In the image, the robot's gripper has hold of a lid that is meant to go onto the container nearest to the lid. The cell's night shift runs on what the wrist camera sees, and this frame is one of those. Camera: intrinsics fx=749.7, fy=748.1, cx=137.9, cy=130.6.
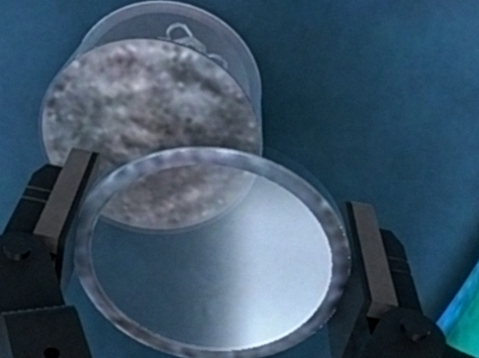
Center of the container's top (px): [148, 140]
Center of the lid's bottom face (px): [209, 247]
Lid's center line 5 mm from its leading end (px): [207, 262]
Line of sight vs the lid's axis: 40°
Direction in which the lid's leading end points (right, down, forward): [0.15, -0.51, 0.84]
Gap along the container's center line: 30 mm
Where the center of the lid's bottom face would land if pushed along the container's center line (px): [220, 174]
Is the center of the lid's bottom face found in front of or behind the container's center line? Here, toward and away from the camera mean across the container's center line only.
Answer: Behind
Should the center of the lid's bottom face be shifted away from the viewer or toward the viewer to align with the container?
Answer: Toward
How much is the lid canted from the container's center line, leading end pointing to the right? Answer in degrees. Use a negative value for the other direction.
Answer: -1
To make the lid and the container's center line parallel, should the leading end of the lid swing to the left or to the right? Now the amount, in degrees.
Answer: Right, 1°
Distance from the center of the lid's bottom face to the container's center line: 21 mm
